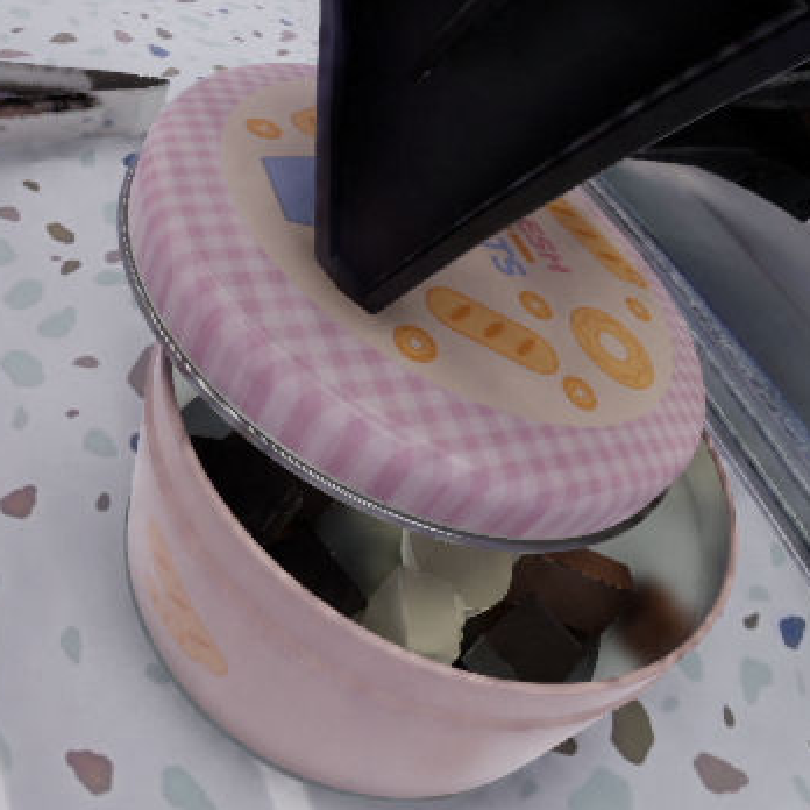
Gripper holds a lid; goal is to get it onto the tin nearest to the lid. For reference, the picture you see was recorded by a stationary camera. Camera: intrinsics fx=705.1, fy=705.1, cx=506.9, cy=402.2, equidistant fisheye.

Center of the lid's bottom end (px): (434, 273)
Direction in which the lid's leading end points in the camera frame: [-0.53, 0.62, 0.58]
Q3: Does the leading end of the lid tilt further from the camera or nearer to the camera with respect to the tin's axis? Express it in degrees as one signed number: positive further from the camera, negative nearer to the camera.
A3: +1
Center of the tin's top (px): (488, 388)
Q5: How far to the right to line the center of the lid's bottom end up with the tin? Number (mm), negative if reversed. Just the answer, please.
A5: +22.7
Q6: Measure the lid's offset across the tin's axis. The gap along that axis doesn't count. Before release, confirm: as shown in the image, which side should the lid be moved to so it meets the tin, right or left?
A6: Right
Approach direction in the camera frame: [-0.46, 0.67, 0.58]
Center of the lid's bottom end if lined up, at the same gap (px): (506, 362)
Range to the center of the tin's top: 14.7 cm
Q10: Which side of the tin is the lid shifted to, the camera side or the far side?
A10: The far side, 16.4 mm.
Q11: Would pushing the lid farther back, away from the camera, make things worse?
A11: Yes
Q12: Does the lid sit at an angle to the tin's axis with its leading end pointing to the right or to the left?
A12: Left
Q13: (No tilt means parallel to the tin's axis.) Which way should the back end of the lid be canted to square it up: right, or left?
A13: It should be canted left.
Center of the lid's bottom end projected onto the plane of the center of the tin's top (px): (420, 299)
